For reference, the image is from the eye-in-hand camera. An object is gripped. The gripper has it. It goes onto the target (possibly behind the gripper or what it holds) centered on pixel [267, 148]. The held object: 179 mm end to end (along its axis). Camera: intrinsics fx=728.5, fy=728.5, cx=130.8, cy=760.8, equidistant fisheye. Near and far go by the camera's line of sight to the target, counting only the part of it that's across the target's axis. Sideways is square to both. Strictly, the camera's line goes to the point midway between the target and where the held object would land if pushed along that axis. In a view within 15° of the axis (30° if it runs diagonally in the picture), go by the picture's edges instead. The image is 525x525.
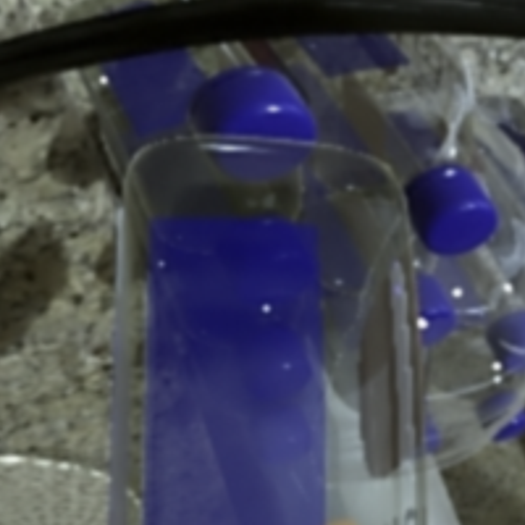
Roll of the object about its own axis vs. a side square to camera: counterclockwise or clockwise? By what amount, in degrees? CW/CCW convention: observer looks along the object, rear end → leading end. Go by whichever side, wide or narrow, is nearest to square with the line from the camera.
clockwise, 7 deg
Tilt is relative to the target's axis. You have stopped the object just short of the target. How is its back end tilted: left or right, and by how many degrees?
Left, 20°
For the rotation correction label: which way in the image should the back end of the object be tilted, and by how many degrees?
Right, 20°
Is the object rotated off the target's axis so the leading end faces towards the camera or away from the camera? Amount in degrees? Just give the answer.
towards, 3 deg
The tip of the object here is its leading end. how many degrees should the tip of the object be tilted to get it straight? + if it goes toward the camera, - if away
-3°
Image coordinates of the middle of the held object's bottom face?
[255, 198]
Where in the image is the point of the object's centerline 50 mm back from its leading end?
[260, 375]
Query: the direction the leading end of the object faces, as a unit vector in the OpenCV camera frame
[0.03, -0.99, -0.15]
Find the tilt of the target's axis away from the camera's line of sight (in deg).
45 deg
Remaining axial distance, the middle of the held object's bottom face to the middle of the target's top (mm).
20 mm
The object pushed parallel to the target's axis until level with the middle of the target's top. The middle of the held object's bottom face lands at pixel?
[229, 151]
